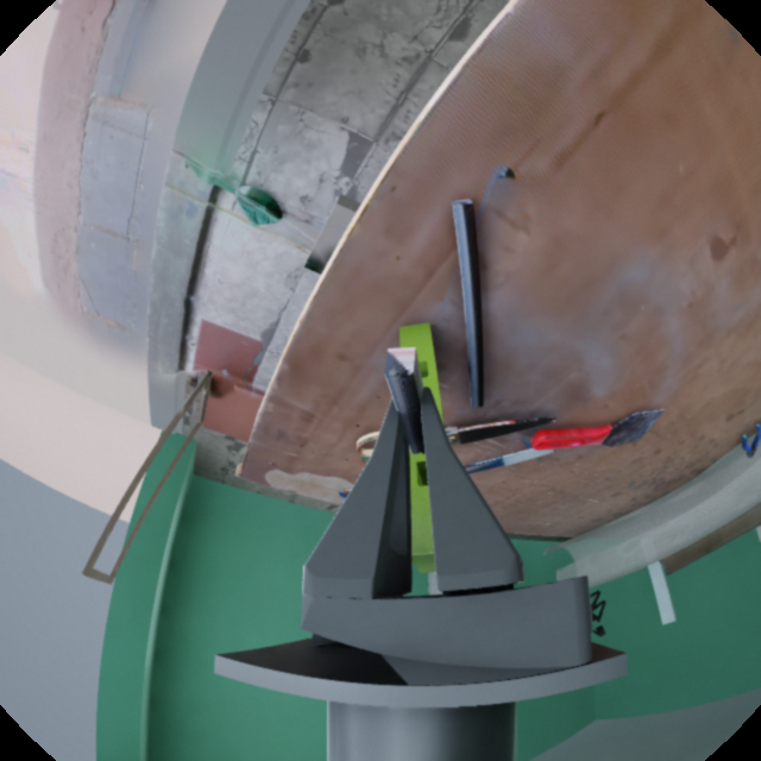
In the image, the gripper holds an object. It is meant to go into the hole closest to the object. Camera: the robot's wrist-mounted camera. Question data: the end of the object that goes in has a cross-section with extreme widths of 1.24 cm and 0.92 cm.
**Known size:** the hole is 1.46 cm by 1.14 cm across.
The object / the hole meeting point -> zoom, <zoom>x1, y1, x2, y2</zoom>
<zoom>370, 360, 500, 490</zoom>
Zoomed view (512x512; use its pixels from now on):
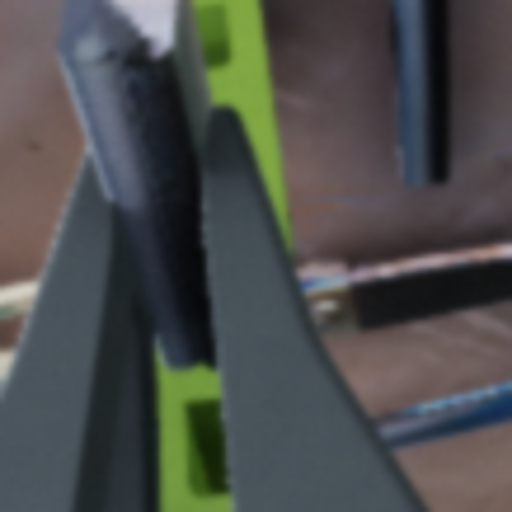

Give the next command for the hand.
Tilt the object's back end 2° to the far side, pivoting on its leading end. Twist it 8° counterclockwise, as seen from its back end. Then guide it straight in.

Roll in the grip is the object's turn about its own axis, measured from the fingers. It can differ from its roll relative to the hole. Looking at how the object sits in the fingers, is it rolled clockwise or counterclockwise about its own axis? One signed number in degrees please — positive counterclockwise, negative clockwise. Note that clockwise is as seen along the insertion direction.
-7

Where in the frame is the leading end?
[204, 325]

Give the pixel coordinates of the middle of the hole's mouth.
[228, 444]

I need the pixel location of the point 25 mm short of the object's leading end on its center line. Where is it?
[175, 206]

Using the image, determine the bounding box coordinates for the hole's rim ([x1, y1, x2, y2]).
[184, 392, 275, 498]

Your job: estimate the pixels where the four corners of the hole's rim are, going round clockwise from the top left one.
[184, 402], [266, 392], [275, 488], [189, 498]

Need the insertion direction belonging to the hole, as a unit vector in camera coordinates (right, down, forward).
[0.22, 0.65, 0.73]

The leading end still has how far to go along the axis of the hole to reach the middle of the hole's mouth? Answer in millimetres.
32 mm

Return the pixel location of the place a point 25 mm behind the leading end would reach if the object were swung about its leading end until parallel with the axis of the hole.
[173, 198]

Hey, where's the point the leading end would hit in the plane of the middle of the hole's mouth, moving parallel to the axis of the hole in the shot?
[233, 444]
